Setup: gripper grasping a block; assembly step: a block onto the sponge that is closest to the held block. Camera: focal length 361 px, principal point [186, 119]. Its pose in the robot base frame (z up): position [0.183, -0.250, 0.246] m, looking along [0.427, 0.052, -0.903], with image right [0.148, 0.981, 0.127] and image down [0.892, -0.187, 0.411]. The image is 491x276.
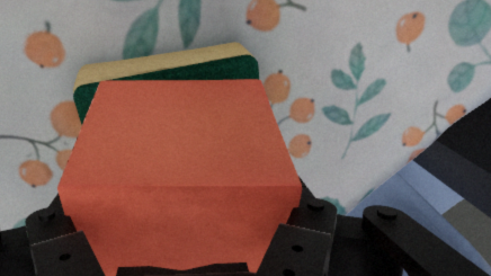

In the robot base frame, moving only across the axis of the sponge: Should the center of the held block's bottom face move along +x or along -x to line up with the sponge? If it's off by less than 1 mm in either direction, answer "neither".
+x
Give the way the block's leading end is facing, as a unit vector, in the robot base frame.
[-0.13, 0.12, -0.98]
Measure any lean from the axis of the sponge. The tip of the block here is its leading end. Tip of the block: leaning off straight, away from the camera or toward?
Toward
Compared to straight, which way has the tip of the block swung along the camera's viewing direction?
Toward the camera
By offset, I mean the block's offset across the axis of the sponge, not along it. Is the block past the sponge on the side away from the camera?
No
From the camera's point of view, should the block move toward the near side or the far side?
Toward the far side.
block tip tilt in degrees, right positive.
7
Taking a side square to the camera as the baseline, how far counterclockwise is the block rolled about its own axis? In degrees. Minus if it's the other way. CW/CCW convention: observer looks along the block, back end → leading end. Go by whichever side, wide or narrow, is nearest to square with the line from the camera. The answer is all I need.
-1
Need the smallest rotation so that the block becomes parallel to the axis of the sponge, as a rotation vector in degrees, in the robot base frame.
[-7, -7, 0]
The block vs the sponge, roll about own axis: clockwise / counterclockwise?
Clockwise
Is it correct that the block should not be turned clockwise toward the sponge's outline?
Yes
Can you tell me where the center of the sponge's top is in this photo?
[175, 125]
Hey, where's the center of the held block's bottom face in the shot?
[182, 141]
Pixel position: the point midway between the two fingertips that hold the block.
[182, 184]
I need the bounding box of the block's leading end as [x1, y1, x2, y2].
[99, 77, 262, 194]
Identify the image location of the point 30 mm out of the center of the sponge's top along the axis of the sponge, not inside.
[181, 150]
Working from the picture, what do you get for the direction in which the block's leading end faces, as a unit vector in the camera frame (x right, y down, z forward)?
[-0.03, -0.54, 0.84]
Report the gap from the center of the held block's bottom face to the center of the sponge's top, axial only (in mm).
36.1 mm
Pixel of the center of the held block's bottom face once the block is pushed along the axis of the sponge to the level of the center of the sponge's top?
[175, 112]
